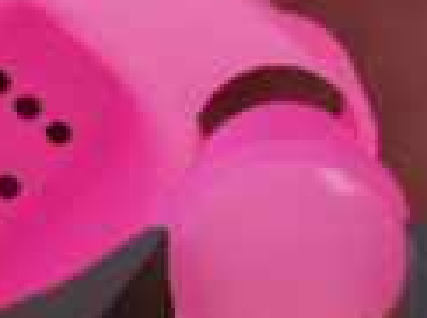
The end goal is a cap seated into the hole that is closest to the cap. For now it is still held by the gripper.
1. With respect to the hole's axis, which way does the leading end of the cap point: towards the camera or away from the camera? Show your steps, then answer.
If it were straight, the cap would be seen about 17° from end-on
It's seen about 29° from end-on
Its tail end leans 29 - 17 = 12° away from the camera, so its leading end points towards the camera
Final answer: towards
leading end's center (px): (281, 180)
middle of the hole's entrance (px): (276, 149)
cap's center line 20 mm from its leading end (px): (287, 265)
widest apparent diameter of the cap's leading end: 174 px
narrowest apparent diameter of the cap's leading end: 151 px
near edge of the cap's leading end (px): (270, 103)
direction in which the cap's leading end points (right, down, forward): [-0.06, -0.38, 0.92]
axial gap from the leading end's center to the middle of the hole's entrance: 15.0 mm
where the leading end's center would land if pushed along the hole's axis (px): (277, 148)
